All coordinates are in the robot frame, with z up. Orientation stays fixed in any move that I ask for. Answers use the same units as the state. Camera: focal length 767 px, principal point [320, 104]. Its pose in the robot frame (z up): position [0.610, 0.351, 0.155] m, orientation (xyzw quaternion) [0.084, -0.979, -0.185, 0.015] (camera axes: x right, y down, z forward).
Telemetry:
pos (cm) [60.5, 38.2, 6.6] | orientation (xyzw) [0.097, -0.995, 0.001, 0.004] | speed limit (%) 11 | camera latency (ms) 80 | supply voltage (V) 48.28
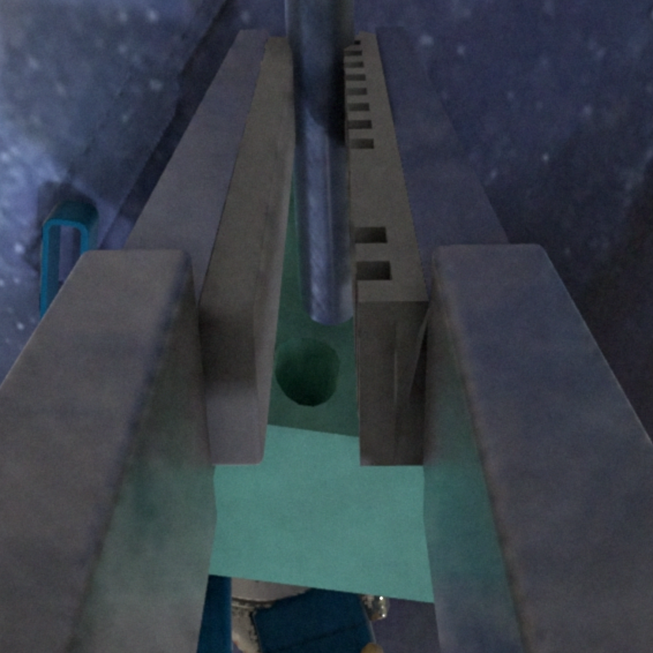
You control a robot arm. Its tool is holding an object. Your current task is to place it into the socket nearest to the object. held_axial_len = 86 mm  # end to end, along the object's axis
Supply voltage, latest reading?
48.28 V

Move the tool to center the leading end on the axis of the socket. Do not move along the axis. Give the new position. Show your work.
Now at [60.5, 38.2, 6.6]
Move by [0.2, 0.0, 0.5]
x: 60.5 + 0.2 = 60.7
y: 38.2 + 0.0 = 38.2
z: 6.6 + 0.5 = 7.1
Answer: [60.7, 38.2, 7.1]
